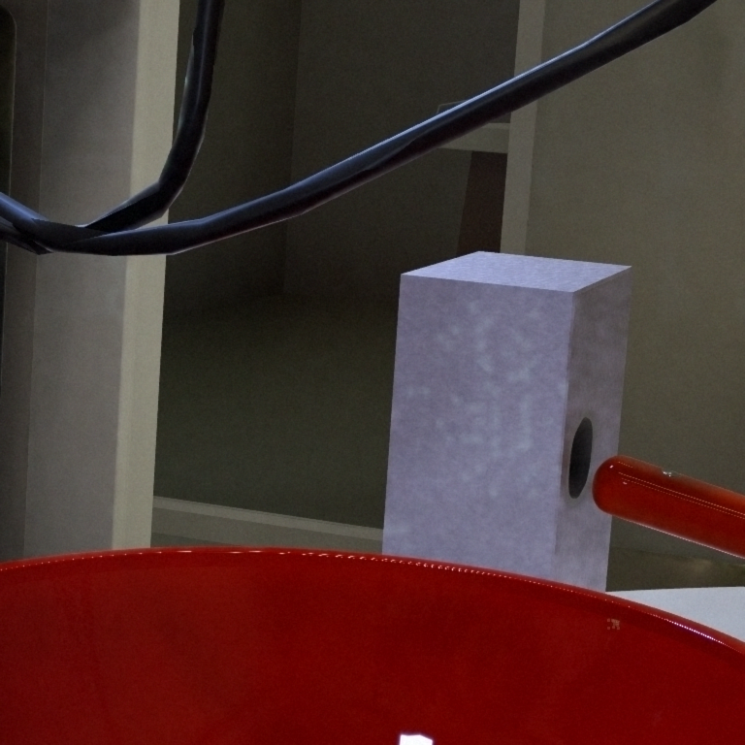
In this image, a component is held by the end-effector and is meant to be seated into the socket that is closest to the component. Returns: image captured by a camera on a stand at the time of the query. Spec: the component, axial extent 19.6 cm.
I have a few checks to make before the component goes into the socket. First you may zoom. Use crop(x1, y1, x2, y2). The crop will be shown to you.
crop(435, 300, 745, 610)
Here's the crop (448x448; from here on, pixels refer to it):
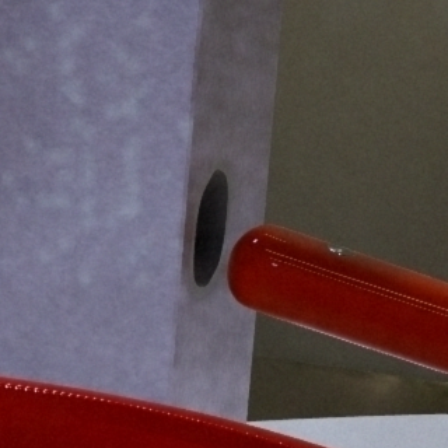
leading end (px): (230, 255)
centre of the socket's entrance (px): (211, 228)
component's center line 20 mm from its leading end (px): (349, 296)
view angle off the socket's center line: 78°
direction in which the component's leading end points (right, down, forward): [-0.92, -0.31, 0.25]
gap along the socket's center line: 5.3 mm
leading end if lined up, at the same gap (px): (242, 232)
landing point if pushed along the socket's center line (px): (197, 250)
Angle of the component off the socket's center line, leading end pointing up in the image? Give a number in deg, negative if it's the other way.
11
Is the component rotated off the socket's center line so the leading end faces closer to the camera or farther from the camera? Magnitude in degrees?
4° closer
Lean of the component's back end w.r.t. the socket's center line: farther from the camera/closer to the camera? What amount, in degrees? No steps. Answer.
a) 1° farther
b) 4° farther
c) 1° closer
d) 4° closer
b
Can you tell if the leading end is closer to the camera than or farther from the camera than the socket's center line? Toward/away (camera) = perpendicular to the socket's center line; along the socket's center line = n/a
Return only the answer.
closer
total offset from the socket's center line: 8.9 mm
